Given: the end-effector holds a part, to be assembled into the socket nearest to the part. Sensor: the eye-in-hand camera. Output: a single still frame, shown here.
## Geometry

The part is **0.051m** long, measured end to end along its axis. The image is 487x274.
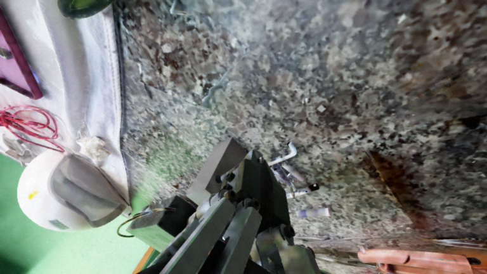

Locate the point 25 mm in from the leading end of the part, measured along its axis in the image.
(240, 168)
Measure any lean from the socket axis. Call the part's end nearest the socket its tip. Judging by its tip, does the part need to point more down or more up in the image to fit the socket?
up
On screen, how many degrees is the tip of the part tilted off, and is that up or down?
10°, down
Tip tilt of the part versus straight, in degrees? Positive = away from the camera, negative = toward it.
+2°
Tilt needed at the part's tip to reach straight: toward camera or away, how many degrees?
Toward, 2°
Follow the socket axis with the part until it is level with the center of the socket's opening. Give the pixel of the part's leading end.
(217, 181)
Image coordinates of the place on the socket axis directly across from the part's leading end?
(224, 177)
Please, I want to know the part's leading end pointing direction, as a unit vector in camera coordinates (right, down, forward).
[-0.63, 0.51, 0.58]
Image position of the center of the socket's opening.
(218, 179)
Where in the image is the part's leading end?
(223, 179)
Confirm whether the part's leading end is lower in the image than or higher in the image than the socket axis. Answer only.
lower
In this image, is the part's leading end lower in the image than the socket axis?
yes
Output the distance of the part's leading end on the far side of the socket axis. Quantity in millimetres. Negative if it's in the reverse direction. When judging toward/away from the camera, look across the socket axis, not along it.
-1.8
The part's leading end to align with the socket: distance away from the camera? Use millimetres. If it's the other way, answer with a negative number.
1.8
